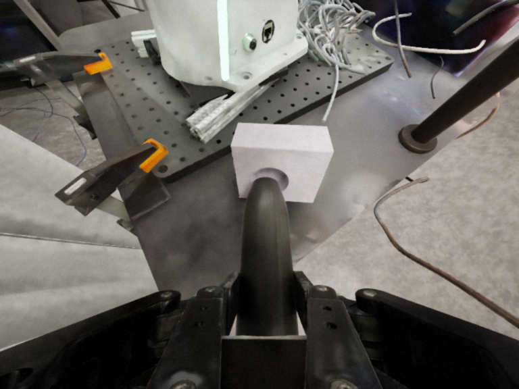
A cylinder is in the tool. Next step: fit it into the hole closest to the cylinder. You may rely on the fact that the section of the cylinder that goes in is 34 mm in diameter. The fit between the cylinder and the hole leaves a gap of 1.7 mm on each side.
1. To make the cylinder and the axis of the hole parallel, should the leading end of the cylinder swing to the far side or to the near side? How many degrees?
Far side, 8 degrees

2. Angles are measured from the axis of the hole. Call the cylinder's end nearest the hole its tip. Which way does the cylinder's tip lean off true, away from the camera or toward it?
Toward

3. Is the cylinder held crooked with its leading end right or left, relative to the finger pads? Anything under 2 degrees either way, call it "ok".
ok
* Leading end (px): [265, 183]
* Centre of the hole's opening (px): [269, 182]
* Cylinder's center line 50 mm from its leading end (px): [265, 235]
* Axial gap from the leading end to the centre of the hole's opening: 2 mm
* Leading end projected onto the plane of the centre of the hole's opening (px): [265, 182]
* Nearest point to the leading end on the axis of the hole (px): [269, 183]
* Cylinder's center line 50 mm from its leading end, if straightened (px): [260, 232]
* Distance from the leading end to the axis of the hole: 4 mm
